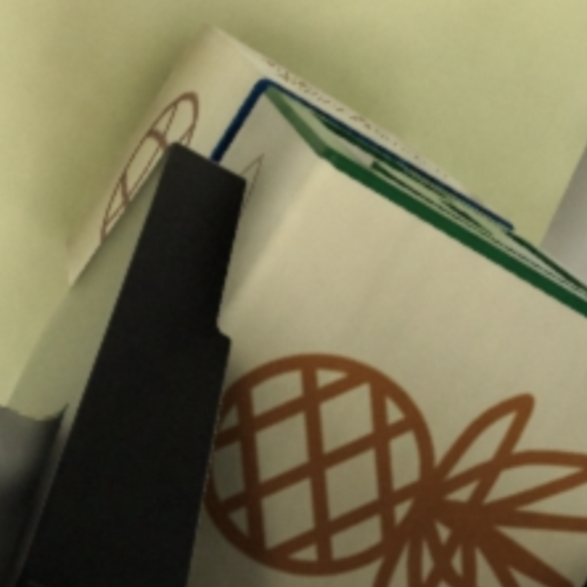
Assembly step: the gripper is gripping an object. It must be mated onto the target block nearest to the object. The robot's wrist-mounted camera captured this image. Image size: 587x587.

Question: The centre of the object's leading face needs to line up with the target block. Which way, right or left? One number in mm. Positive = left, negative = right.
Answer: 0.1

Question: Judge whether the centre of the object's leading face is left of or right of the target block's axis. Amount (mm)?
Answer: right, 0.1 mm

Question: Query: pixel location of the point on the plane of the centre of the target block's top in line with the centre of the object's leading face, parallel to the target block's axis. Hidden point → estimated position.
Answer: [312, 300]

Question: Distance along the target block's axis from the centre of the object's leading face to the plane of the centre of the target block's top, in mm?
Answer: 3.0 mm

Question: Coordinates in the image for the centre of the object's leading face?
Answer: [321, 314]

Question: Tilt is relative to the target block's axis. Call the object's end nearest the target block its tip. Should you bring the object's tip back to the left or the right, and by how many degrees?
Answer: The left, 6°

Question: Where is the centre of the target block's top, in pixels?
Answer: [311, 294]

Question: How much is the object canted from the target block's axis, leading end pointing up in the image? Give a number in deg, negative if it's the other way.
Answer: -6

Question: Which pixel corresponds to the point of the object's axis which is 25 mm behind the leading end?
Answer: [387, 448]

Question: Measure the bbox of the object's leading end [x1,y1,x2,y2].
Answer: [82, 82, 545, 533]

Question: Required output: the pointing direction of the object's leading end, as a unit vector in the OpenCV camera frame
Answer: [-0.16, -0.09, 0.98]
